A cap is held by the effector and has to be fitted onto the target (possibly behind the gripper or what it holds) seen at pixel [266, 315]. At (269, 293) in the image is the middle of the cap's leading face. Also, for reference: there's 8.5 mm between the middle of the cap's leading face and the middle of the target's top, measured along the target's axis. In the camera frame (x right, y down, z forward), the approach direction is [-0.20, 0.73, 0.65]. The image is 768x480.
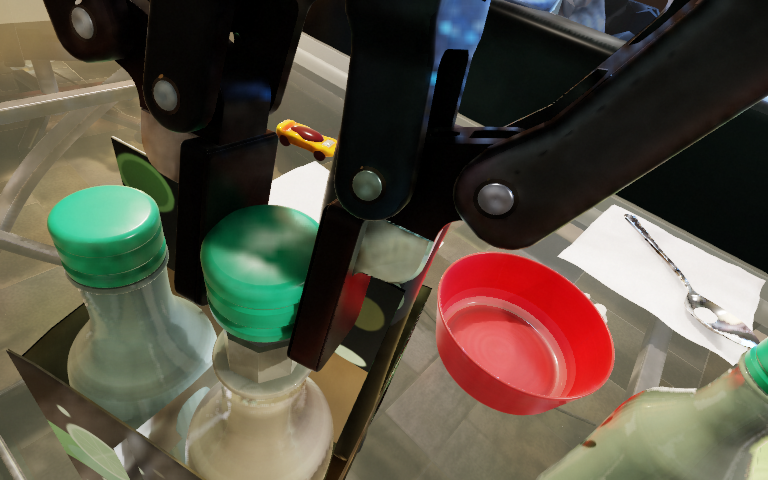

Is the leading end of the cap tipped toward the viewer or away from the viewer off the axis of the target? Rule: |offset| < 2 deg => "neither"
Away

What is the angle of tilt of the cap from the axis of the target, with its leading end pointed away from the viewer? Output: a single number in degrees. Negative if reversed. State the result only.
+3

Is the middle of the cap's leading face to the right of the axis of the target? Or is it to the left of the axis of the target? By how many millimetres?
0 mm

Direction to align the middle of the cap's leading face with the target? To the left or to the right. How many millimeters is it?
0 mm

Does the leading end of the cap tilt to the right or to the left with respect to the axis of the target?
Right

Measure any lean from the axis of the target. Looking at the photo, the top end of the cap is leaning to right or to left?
left
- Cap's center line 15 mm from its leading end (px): (268, 248)
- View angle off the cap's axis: 37 deg
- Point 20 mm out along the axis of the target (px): (268, 256)
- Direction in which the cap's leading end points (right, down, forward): [-0.17, 0.69, 0.70]
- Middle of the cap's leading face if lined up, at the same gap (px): (267, 292)
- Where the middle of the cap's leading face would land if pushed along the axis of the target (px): (268, 316)
